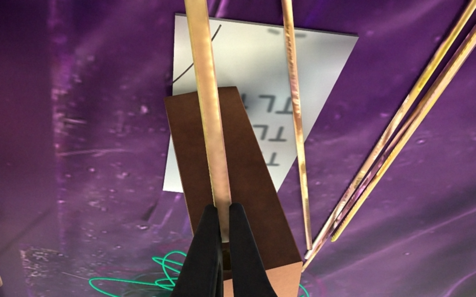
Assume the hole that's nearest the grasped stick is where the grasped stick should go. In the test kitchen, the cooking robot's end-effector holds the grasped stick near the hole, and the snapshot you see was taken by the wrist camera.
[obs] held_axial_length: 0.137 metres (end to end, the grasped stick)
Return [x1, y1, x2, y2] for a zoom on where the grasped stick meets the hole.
[180, 167, 310, 297]
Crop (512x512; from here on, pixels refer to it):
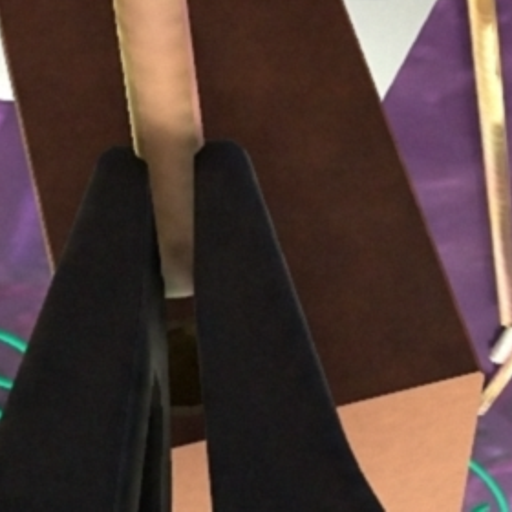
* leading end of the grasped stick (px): [187, 280]
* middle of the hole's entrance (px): [191, 365]
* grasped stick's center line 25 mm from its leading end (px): [159, 75]
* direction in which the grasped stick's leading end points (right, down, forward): [0.06, 0.68, 0.73]
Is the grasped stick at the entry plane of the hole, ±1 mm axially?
no
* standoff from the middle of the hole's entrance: 17.9 mm
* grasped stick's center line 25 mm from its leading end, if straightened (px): [171, 89]
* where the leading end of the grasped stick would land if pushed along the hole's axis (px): [197, 388]
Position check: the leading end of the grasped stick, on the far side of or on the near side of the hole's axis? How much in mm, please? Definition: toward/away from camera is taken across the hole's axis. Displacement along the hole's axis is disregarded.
near side, 2.2 mm
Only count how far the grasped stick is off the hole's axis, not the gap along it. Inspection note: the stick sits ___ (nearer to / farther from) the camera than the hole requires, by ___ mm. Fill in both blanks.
Nearer to, 2.2 mm
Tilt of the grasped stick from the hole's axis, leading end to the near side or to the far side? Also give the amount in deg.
near side, 3 deg
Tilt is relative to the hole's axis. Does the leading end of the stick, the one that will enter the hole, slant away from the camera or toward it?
toward
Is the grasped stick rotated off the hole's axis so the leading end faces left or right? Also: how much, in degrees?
right, 1 deg
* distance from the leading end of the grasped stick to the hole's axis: 2.2 mm
